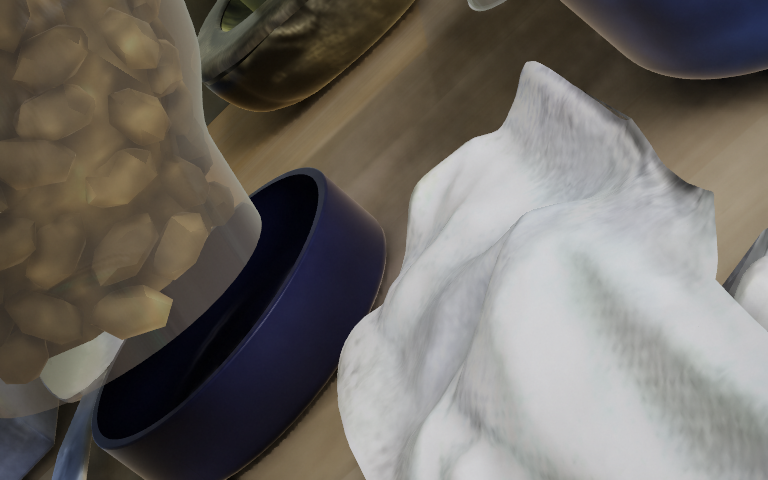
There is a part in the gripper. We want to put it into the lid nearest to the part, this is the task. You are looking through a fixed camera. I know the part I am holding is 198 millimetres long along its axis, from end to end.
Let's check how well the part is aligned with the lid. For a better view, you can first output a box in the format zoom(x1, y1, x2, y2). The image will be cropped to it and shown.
zoom(0, 20, 460, 480)
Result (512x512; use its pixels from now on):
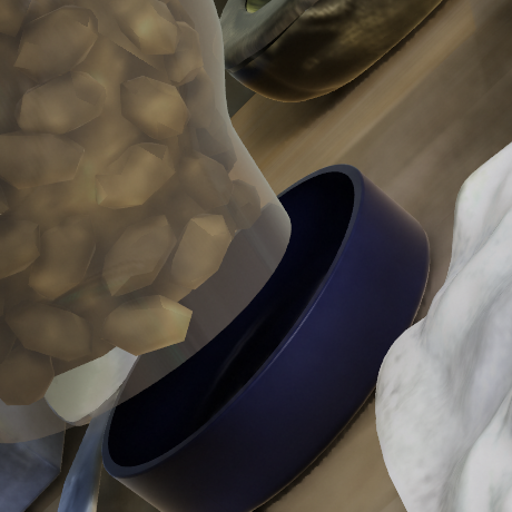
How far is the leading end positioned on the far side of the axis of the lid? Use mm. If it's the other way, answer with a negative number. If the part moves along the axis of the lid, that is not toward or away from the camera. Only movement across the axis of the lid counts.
-4.2
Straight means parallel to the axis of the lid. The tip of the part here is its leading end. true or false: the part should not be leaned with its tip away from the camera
true
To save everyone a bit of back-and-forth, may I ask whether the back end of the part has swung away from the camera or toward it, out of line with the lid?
Toward
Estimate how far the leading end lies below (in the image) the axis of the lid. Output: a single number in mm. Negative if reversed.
+10.3
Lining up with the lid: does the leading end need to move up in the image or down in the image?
Up
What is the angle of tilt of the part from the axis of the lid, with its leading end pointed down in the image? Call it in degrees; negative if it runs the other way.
+15
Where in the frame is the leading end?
(132, 317)
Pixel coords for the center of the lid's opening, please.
(228, 313)
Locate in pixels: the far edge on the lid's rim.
(189, 286)
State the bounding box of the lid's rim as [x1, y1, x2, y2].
[108, 171, 354, 466]
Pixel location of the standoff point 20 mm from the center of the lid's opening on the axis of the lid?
(137, 241)
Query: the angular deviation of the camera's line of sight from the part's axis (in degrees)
71 degrees
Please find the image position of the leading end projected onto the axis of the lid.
(166, 264)
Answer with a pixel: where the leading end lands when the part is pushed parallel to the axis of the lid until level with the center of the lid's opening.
(196, 366)
